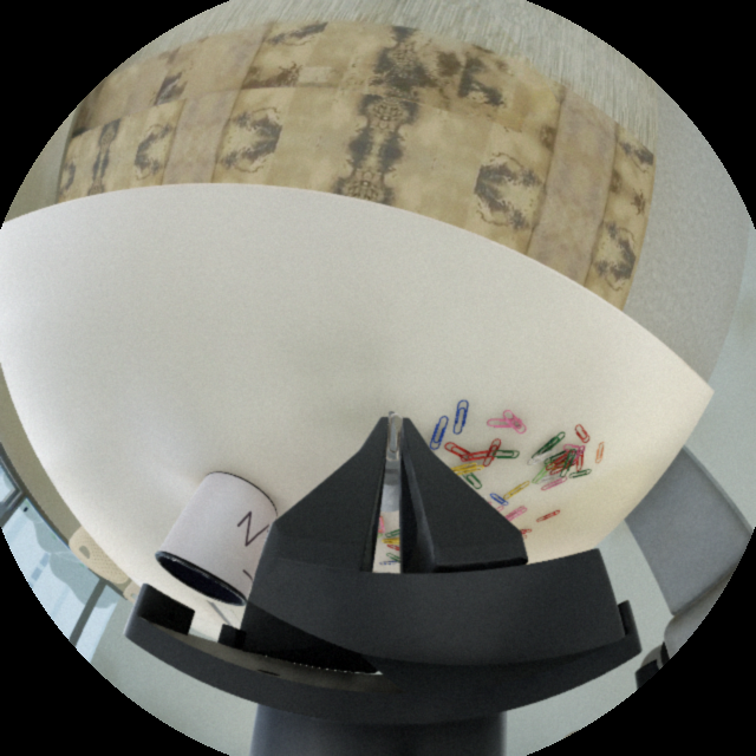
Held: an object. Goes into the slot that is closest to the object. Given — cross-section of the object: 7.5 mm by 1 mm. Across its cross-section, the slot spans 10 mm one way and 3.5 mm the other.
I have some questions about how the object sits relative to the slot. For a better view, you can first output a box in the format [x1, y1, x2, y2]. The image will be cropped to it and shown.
[320, 400, 440, 520]
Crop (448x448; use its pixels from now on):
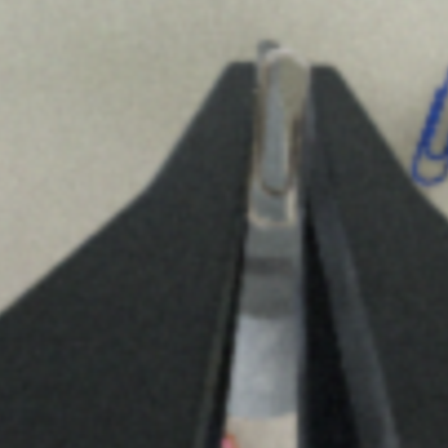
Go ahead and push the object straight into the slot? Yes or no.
No. Turn the object 16.0° counterclockwise, as seen from its rear end. Then guide it straight in.
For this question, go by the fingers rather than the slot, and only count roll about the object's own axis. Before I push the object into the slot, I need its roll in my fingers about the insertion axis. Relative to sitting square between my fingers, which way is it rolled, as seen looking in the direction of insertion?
Clockwise
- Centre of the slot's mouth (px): [265, 266]
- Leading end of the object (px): [269, 229]
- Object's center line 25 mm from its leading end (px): [283, 65]
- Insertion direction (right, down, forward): [-0.02, 0.90, 0.44]
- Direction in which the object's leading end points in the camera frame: [-0.03, 0.89, 0.45]
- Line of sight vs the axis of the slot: 44.8°
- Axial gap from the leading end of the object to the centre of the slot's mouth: 0.0075 m
